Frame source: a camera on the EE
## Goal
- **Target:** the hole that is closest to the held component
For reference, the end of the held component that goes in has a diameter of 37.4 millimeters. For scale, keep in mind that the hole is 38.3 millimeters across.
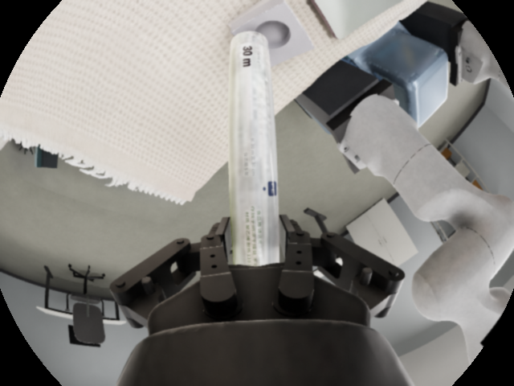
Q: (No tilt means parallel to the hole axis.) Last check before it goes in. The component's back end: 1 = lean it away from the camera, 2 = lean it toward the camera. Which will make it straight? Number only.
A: 2

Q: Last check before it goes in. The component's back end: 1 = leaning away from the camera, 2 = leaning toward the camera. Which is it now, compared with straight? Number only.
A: 1

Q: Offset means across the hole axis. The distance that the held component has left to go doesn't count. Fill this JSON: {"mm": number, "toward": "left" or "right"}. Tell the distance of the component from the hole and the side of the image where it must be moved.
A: {"mm": 24.5, "toward": "right"}

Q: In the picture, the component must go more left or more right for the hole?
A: More right

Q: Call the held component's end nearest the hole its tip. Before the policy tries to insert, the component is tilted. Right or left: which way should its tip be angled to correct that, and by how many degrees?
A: Left, 2 degrees

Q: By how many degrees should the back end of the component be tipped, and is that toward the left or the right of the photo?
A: 2°, toward the right.

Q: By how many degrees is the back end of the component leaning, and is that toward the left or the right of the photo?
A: 2°, toward the left.
